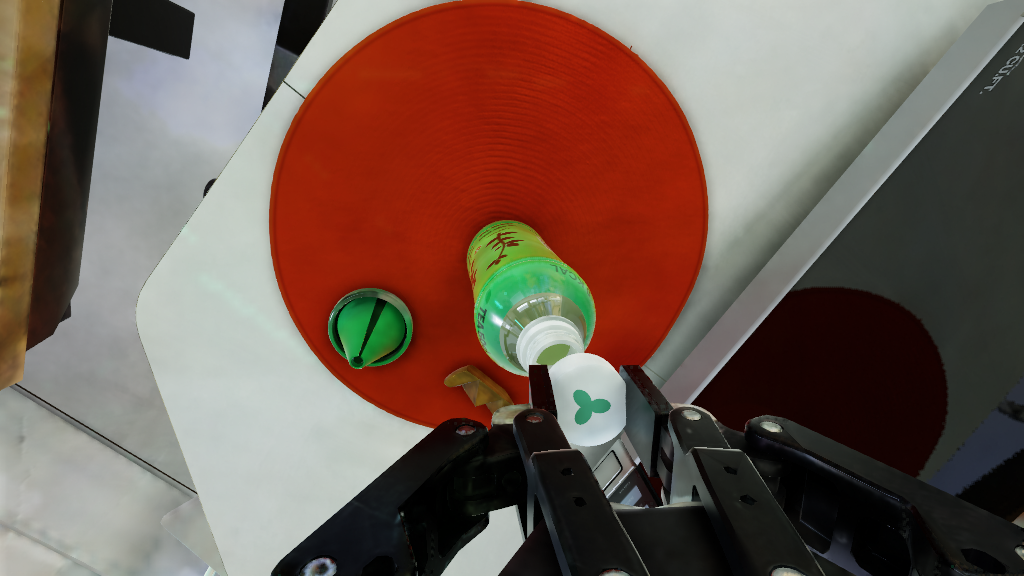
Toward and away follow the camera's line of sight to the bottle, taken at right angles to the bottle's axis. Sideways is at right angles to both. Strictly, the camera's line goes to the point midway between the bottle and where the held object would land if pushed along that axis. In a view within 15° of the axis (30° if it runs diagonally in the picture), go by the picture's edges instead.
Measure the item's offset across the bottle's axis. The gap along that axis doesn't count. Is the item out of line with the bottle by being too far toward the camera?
Yes
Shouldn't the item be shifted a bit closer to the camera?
No
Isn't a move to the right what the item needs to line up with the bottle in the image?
No
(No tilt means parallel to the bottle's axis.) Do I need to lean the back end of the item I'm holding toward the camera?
No.
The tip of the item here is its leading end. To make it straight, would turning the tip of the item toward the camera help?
Yes
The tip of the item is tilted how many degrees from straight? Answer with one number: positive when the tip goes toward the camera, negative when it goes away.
-13°
